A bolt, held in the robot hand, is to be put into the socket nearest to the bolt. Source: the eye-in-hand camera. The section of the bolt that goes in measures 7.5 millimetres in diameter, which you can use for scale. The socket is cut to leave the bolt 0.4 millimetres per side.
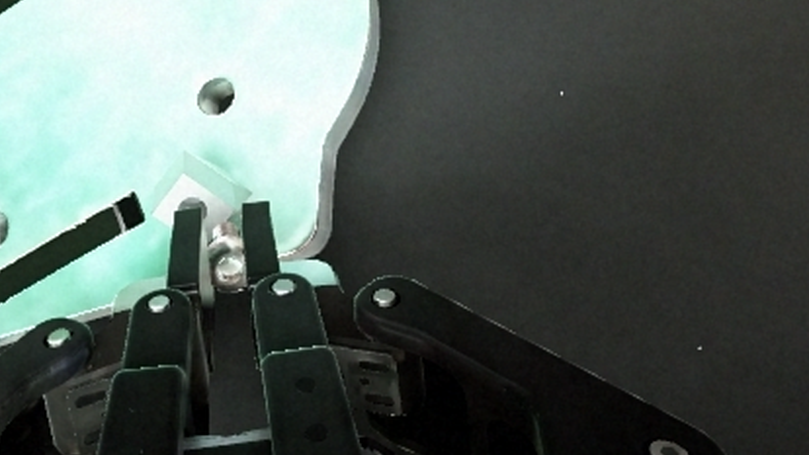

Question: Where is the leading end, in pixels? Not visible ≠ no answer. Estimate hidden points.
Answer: (226, 234)
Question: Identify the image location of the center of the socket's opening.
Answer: (192, 211)
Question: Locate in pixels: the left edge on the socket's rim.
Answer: (177, 212)
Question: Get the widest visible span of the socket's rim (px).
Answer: 30
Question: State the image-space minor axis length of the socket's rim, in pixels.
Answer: 28
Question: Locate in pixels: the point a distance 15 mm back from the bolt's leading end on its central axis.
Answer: (228, 256)
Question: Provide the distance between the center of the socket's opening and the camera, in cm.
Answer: 20.2 cm
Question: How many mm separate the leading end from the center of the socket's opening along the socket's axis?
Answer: 0.7 mm
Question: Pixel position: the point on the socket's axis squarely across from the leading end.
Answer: (192, 212)
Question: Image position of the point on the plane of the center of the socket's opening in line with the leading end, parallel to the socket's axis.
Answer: (226, 233)
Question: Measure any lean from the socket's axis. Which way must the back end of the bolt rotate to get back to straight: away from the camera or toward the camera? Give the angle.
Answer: Away from the camera, 6°
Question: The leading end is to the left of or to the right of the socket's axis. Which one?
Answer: right
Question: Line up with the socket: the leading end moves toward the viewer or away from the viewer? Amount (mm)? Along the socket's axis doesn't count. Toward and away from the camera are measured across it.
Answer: 7.4 mm toward
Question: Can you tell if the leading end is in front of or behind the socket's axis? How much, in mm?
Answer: 7.4 mm behind
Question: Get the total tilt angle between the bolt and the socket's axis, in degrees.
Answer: 6
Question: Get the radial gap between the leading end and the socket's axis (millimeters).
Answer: 11.7
